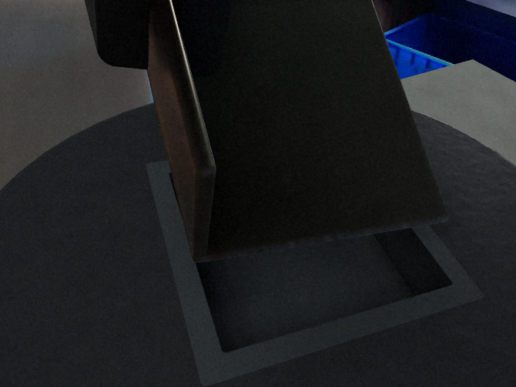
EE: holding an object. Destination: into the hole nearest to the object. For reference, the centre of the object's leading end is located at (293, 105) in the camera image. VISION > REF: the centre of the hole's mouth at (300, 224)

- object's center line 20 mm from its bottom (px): (313, 48)
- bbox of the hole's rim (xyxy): [168, 144, 453, 353]
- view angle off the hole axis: 49°
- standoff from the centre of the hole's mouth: 42.4 mm
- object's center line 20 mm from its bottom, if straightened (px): (293, 23)
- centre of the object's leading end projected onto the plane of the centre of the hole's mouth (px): (294, 224)
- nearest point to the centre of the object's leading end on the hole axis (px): (302, 105)
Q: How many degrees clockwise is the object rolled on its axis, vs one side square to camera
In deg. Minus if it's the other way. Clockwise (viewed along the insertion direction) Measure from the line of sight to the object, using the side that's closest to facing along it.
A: -31
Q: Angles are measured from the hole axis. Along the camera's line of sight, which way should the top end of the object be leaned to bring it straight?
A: Away from the camera
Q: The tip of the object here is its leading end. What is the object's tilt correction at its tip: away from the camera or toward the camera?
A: The tip needs 24° toward the camera.
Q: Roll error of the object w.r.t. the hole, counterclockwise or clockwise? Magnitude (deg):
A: 1° clockwise
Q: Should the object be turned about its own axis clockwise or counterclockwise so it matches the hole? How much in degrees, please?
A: 1° counterclockwise
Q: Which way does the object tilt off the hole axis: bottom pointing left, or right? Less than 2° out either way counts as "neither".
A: left
